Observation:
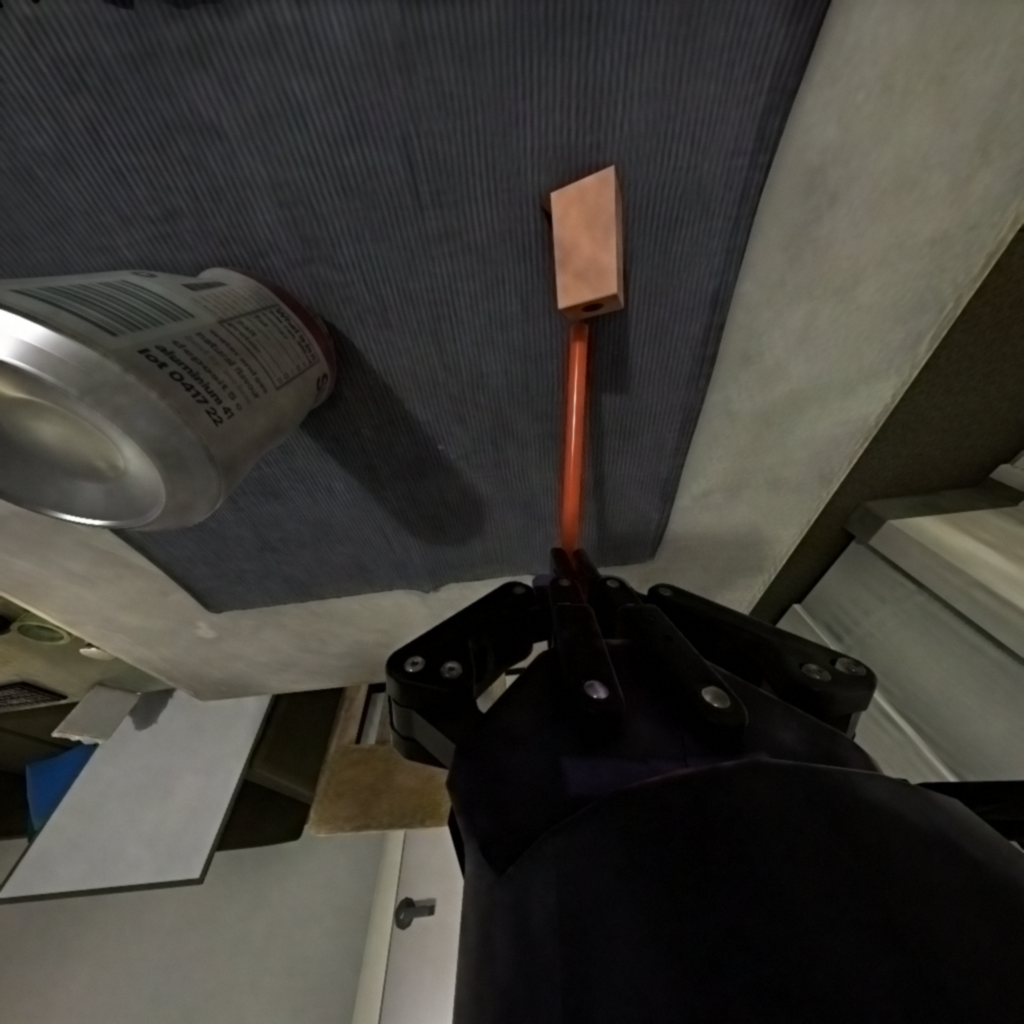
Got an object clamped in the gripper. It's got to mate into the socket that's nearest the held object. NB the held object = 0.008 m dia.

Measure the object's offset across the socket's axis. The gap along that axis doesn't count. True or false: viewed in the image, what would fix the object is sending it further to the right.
True
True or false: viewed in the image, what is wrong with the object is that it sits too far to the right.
False
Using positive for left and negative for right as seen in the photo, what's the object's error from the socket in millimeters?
+6.0 mm
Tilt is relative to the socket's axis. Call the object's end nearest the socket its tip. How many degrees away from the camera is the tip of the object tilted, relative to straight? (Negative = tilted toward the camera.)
10°
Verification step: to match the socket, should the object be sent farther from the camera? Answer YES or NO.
NO
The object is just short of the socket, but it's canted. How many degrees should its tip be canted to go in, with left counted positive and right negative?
+6°
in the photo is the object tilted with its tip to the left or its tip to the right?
right
